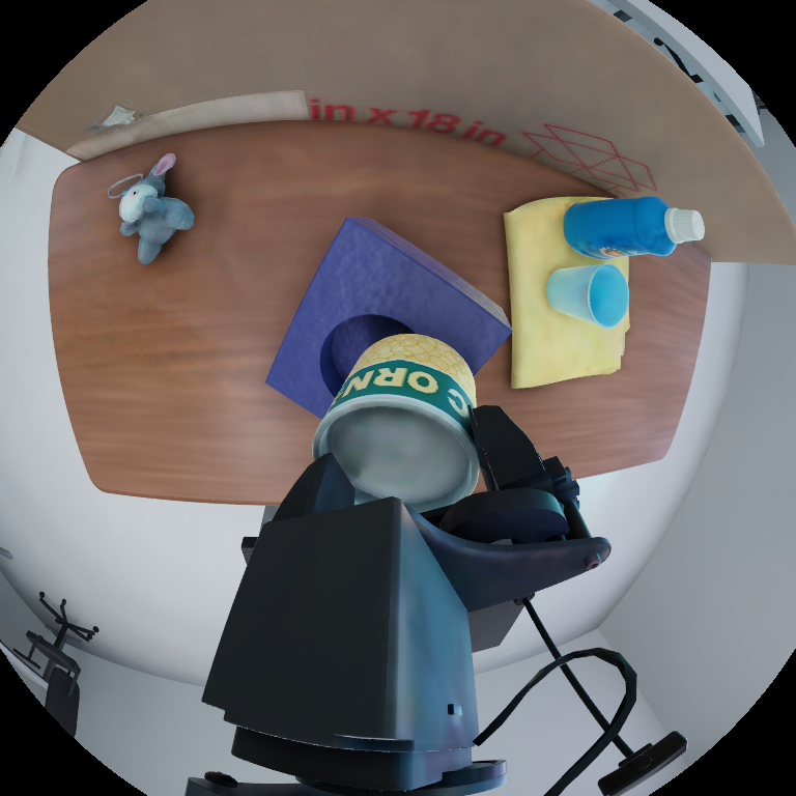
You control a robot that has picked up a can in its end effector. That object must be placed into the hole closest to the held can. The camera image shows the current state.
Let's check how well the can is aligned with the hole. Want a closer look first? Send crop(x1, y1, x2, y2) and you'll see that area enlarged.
crop(260, 200, 590, 530)
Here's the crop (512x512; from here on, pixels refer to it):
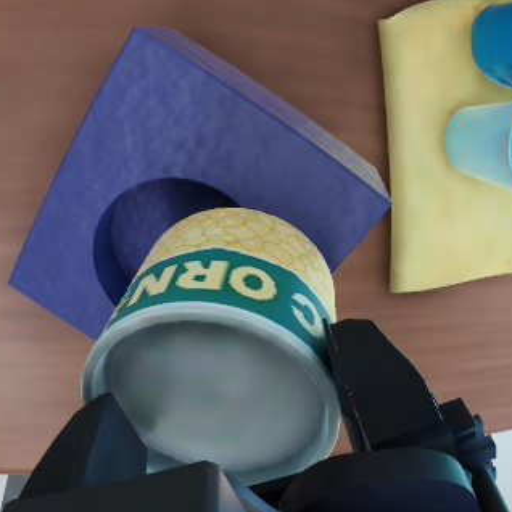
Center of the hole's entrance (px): [177, 265]
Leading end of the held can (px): [236, 297]
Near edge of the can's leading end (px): [273, 214]
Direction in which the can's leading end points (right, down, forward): [0.16, -0.54, 0.83]
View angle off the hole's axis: 30°
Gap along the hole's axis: 0.0164 m
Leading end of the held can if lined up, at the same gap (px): [166, 286]
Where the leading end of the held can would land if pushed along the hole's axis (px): [242, 274]
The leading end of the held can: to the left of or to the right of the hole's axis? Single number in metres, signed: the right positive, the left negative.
+0.0235
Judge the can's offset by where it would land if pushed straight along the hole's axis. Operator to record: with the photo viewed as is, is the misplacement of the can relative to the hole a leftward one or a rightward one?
Rightward
